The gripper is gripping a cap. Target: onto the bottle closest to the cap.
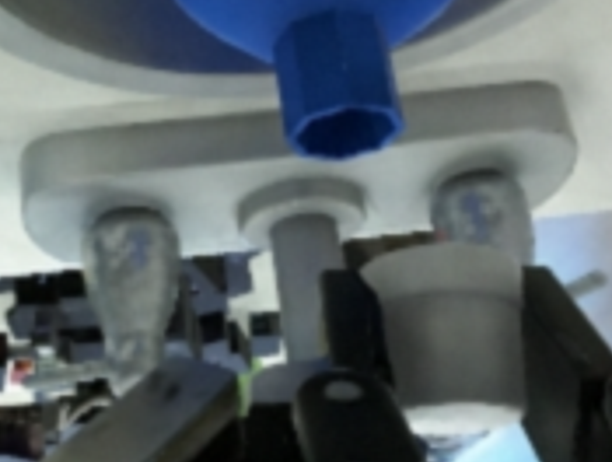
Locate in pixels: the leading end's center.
(437, 273)

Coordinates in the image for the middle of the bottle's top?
(345, 134)

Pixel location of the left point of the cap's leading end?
(357, 279)

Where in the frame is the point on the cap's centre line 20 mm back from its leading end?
(450, 400)

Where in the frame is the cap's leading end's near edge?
(434, 242)

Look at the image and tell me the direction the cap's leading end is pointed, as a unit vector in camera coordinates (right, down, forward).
[0.00, -0.87, 0.49]

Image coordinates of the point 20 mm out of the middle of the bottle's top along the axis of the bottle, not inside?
(365, 243)

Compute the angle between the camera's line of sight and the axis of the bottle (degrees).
62°

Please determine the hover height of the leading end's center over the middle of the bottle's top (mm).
25.8 mm

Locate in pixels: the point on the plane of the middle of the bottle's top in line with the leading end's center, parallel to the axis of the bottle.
(407, 131)

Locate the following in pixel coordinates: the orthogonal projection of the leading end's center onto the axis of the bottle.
(371, 277)

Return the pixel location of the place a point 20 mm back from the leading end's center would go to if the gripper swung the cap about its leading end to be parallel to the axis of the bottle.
(465, 399)

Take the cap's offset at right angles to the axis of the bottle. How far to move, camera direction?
3.2 mm toward the camera.

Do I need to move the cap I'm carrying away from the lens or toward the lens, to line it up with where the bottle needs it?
I need to move it toward the lens.

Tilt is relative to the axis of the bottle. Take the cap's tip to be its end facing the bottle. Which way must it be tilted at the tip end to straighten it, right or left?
left

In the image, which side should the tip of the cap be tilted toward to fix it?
Left
